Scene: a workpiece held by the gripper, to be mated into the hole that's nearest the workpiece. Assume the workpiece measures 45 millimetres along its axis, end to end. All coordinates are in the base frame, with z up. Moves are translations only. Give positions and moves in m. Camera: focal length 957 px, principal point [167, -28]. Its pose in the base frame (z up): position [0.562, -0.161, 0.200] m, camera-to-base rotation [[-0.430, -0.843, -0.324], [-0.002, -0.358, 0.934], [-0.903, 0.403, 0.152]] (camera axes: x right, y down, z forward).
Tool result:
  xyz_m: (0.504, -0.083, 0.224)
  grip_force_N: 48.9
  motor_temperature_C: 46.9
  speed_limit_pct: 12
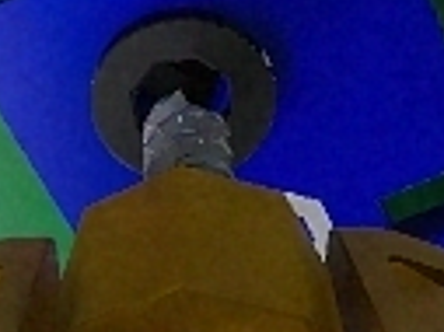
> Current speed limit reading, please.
12%
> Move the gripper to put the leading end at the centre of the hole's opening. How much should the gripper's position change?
(0.000, 0.006, 0.000)
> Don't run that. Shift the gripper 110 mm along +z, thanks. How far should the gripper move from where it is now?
(0.000, 0.000, 0.110)
